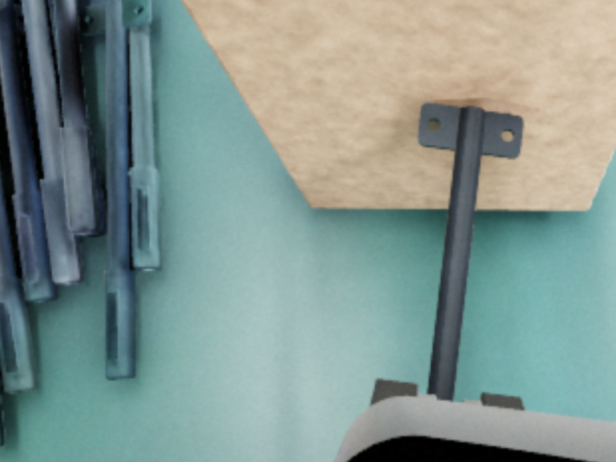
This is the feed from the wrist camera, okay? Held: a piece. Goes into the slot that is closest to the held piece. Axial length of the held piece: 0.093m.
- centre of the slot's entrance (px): (486, 105)
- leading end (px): (473, 109)
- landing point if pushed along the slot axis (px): (473, 98)
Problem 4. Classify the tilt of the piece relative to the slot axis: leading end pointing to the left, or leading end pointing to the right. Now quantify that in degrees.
right, 6°
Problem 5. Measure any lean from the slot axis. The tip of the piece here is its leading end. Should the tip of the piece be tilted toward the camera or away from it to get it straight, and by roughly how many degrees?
Away from the camera, 11°
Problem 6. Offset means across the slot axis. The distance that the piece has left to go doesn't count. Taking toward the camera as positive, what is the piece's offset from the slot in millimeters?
2 mm
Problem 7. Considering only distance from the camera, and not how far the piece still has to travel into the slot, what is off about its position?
It is too close to the camera
